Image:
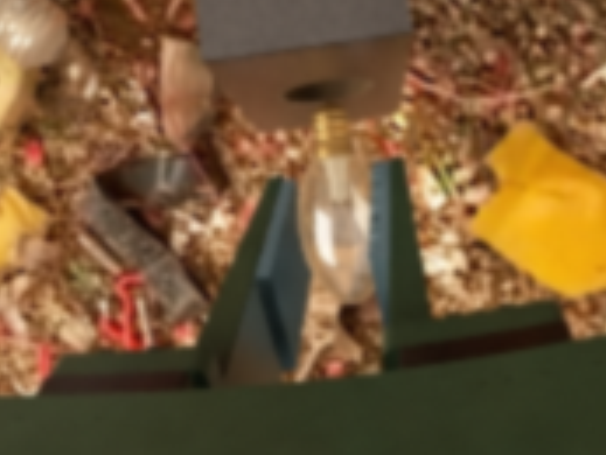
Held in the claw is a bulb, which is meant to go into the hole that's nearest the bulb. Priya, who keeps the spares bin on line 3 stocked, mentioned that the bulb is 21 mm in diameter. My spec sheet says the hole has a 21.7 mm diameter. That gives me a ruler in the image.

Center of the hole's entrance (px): (326, 91)
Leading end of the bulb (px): (327, 103)
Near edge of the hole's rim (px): (325, 81)
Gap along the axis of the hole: 4.8 mm
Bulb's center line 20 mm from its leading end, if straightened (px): (340, 186)
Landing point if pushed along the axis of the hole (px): (325, 84)
